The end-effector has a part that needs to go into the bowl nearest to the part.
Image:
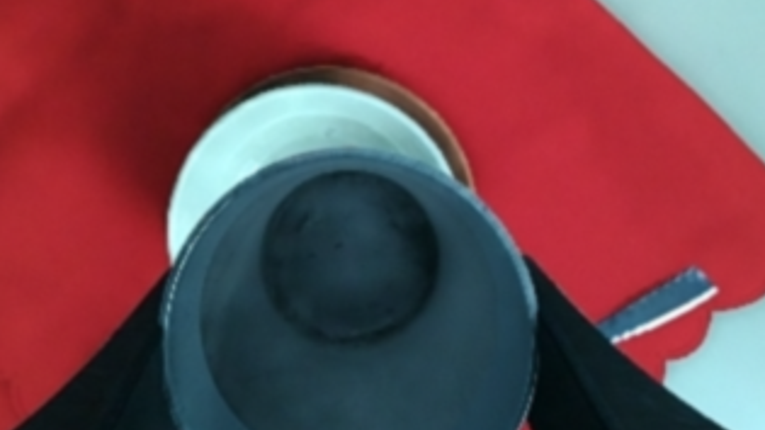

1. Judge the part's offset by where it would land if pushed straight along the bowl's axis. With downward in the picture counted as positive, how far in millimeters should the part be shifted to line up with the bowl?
+6.7 mm
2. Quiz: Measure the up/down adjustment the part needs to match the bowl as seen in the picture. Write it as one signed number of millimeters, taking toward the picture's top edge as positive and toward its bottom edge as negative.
-6.7 mm
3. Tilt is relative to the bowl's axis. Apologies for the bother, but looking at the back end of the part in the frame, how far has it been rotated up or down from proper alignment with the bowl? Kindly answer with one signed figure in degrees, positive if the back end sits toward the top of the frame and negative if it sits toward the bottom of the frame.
+4°
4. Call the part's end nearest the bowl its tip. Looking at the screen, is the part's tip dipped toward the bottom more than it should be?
Yes
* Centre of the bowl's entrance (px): (315, 232)
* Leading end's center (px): (349, 255)
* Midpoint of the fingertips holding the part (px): (349, 292)
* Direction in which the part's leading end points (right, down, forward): [0.00, 0.05, 1.00]
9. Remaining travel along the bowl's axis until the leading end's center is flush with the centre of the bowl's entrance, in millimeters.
Can't tell exactly from nearly end-on: roughly 52 to 79 mm. A look from the side would settle it.
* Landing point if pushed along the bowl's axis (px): (350, 217)
